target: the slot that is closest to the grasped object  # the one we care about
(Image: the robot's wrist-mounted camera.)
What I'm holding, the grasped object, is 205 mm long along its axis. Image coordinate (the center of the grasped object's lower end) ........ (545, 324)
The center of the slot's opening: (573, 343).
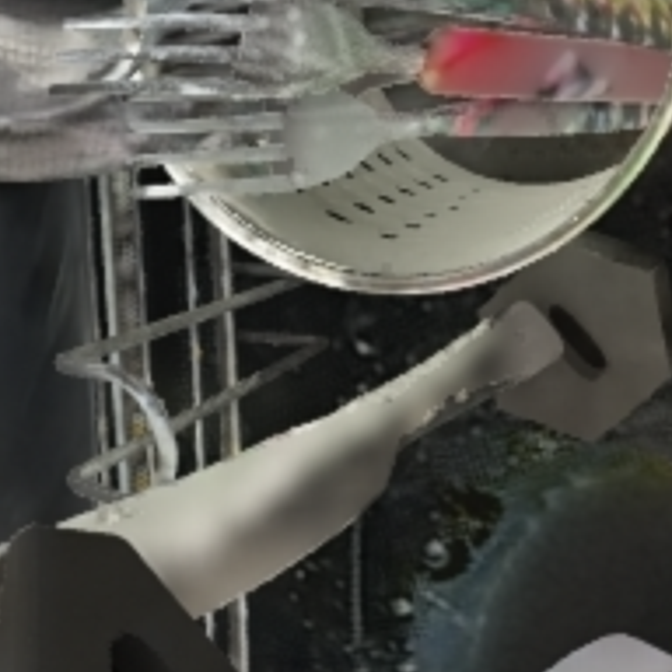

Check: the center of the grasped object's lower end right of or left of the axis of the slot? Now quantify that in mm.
5.8 mm left

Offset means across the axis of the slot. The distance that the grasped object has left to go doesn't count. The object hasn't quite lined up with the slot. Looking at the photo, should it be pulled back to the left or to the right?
It should be pulled back to the right.

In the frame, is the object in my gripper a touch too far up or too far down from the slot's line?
up

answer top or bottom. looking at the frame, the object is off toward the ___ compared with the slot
top

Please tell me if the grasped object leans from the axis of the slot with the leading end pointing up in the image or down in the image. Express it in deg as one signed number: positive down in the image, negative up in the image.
2

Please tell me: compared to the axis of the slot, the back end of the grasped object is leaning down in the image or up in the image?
Up

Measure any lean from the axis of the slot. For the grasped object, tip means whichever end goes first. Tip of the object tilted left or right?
Right

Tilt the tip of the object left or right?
Left

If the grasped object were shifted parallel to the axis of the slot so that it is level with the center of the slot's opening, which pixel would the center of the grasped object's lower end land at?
(553, 315)

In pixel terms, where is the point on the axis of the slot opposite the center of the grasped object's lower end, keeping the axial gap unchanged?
(565, 353)
